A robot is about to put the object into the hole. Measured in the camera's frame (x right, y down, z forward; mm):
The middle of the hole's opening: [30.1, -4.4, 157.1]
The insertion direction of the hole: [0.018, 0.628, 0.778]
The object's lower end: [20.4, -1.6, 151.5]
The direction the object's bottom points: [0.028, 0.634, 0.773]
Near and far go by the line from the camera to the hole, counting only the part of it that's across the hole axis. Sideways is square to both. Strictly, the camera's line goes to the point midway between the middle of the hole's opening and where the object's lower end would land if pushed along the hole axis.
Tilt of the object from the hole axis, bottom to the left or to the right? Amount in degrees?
right, 1°
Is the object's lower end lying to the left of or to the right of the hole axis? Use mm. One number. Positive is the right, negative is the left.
-8.1
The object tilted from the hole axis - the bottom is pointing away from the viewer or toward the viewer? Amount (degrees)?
0°
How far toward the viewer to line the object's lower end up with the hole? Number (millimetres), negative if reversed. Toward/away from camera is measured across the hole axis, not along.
-7.7
